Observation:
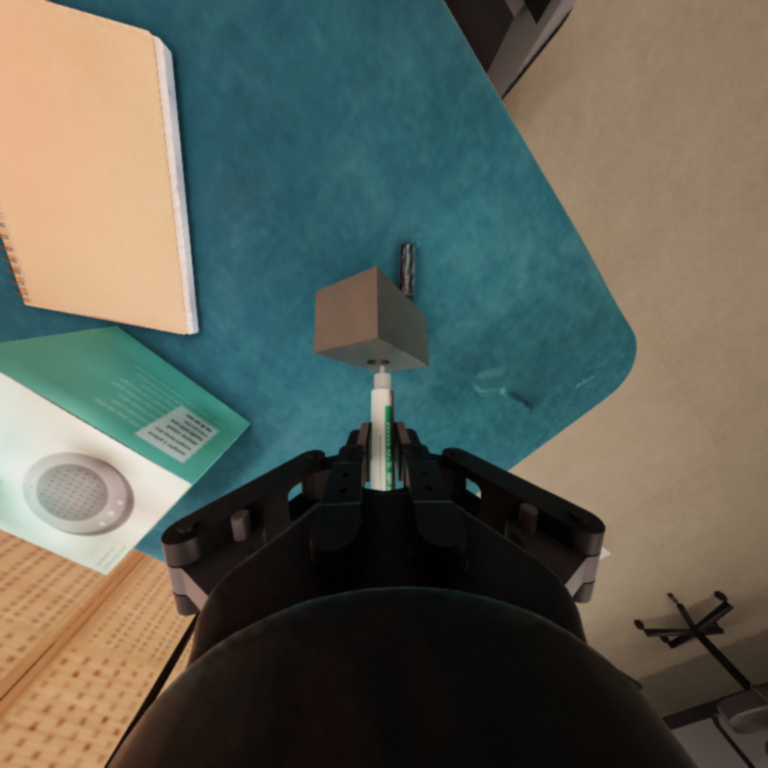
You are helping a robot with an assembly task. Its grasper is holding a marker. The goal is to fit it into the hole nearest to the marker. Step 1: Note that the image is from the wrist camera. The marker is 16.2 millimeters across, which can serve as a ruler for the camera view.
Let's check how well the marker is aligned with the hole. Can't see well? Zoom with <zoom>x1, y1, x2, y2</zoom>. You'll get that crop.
<zoom>330, 330, 440, 440</zoom>
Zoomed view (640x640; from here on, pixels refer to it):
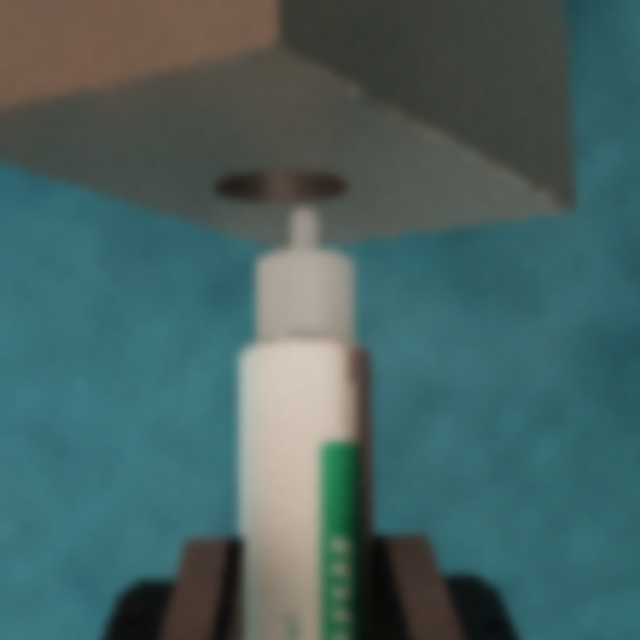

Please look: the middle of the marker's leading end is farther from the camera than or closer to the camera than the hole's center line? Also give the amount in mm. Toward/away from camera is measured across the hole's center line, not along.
Unclear from this view: probably between 7.0 mm closer and 6.0 mm farther. I'd look again from closer, or from another side.

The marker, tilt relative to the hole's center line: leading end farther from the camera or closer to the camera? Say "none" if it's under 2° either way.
farther

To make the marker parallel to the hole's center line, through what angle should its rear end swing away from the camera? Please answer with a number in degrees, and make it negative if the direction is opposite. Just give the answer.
5
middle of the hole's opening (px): (281, 187)
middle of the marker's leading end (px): (303, 207)
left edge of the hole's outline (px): (214, 188)
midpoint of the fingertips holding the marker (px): (307, 638)
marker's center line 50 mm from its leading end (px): (307, 605)
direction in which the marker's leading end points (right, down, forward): [-0.01, -0.97, 0.25]
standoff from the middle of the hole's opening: 3.2 mm
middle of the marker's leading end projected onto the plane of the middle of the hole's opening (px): (303, 183)
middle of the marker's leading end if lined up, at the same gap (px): (281, 211)
